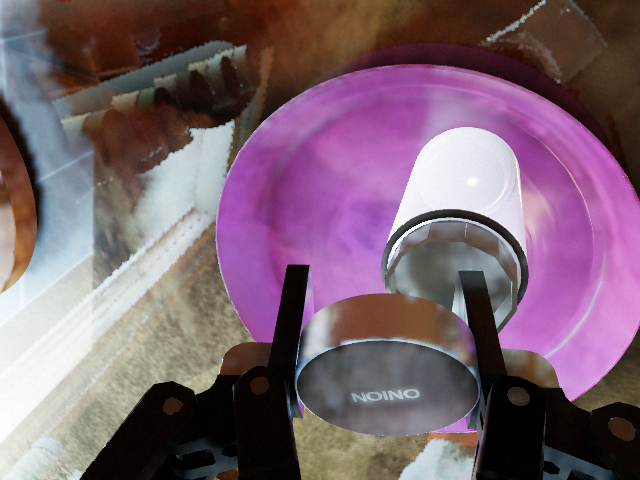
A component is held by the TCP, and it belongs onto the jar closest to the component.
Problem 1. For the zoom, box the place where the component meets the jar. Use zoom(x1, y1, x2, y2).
zoom(220, 90, 580, 450)
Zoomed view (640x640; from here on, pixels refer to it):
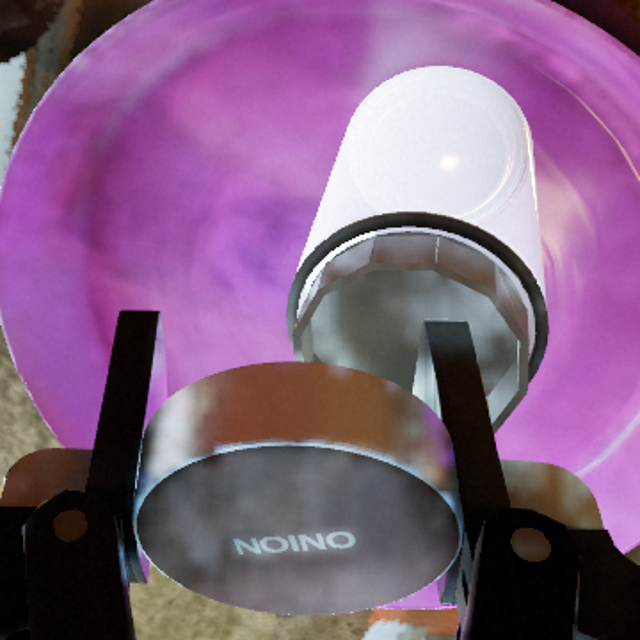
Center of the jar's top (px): [406, 362]
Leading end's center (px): [294, 460]
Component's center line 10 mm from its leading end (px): [294, 523]
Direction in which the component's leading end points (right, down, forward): [0.09, -0.69, 0.72]
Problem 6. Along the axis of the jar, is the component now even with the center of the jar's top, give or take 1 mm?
No
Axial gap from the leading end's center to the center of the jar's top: 0.0267 m
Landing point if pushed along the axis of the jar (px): [322, 355]
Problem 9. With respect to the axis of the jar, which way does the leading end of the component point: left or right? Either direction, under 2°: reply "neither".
Left
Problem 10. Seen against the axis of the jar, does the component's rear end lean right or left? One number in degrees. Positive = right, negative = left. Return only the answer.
+11
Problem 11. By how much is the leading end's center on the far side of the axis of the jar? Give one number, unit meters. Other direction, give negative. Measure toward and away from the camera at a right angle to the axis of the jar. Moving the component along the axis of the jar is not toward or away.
+0.0020
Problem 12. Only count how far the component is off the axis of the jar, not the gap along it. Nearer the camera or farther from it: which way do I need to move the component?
Nearer the camera.
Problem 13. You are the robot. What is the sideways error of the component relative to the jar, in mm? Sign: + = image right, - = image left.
-13.3 mm
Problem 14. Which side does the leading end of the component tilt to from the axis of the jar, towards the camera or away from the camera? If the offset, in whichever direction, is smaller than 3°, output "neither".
Towards
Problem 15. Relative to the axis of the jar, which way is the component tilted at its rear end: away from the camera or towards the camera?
Away
